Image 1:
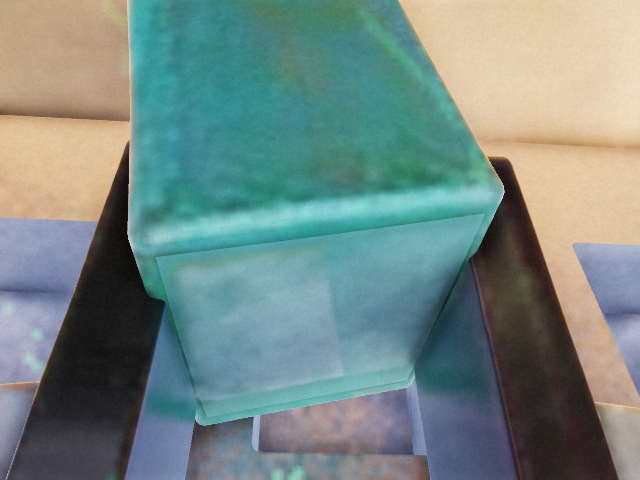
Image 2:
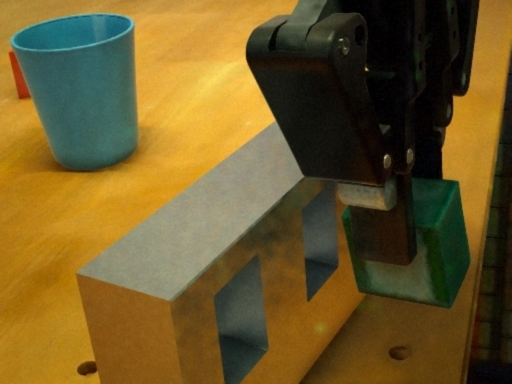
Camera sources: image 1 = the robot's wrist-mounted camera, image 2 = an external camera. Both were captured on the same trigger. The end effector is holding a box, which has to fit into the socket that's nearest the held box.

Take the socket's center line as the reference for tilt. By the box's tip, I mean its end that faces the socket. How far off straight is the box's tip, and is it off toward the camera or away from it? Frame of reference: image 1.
4°, away from the camera

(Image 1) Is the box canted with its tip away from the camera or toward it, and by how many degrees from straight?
Tip away from the camera, 4°

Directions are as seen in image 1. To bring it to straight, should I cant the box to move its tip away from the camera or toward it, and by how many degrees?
Tip toward the camera, 4°

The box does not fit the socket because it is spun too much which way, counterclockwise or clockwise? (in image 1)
counterclockwise

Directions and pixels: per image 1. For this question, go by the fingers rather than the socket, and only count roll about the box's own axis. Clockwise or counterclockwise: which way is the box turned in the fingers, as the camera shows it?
counterclockwise

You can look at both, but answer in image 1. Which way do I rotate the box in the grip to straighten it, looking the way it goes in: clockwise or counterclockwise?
clockwise

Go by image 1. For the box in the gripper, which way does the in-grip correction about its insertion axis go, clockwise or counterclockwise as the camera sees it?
clockwise

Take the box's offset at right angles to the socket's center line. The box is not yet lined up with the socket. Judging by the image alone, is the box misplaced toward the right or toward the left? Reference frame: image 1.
Toward the left

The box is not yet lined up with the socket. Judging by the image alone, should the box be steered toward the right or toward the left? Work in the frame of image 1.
Toward the right
